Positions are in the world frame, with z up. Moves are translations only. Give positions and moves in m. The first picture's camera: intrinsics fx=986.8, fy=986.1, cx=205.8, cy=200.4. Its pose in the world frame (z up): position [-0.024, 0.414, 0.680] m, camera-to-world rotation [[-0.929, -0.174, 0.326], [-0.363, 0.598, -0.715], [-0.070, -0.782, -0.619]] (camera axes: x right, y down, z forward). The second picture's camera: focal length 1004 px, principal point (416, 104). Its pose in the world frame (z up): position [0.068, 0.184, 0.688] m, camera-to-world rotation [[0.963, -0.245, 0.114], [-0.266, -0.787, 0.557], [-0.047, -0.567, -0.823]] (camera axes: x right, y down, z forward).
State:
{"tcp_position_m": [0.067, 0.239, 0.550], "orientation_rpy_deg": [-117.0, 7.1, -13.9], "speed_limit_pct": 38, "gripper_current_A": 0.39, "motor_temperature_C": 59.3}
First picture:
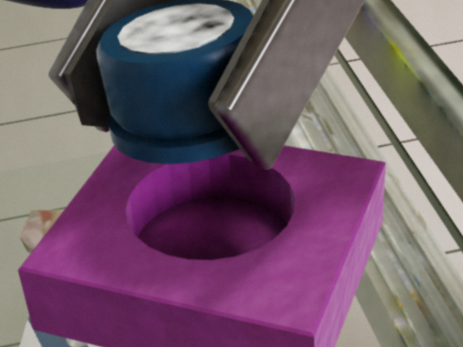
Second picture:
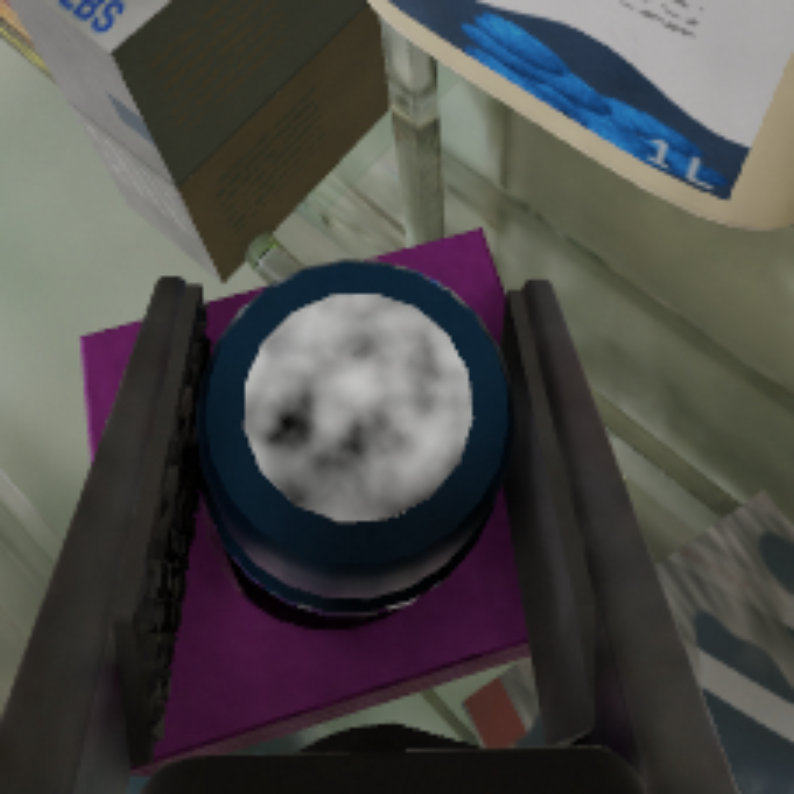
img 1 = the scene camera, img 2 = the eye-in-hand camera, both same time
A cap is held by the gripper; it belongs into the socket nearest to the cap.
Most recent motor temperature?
59.3 C
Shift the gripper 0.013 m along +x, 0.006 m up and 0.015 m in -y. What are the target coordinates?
[0.080, 0.224, 0.556]
